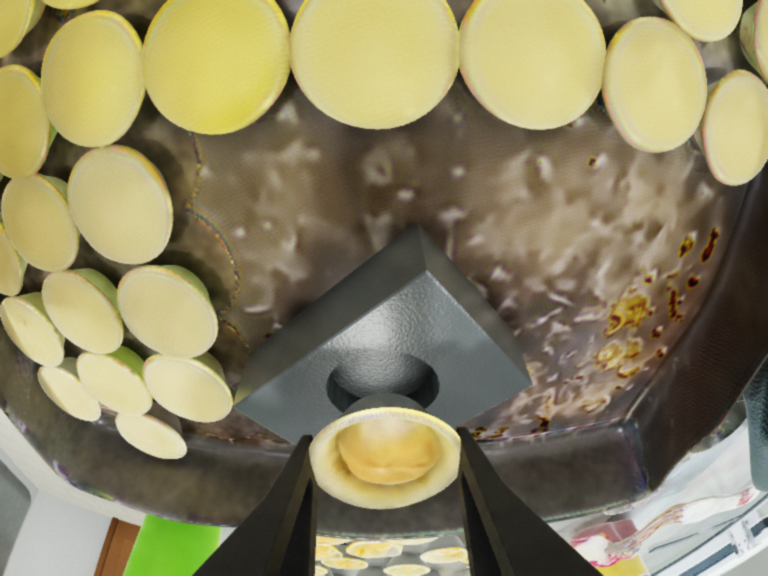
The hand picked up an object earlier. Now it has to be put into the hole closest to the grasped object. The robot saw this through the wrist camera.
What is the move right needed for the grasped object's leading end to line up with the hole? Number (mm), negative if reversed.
-0.6
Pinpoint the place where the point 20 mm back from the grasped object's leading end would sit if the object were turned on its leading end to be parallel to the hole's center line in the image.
[385, 468]
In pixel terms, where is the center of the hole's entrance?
[382, 390]
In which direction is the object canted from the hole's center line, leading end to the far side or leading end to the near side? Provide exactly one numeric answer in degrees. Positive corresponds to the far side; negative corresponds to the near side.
9
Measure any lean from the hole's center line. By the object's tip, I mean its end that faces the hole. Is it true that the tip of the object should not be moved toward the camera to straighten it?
No
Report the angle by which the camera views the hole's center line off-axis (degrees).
49 degrees
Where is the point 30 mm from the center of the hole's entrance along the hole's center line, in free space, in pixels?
[384, 452]
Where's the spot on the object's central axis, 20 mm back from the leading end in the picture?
[386, 463]
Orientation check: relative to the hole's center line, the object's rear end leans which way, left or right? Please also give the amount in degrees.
0 degrees
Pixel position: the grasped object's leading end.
[385, 423]
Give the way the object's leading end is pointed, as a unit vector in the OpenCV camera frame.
[-0.02, -0.43, 0.90]
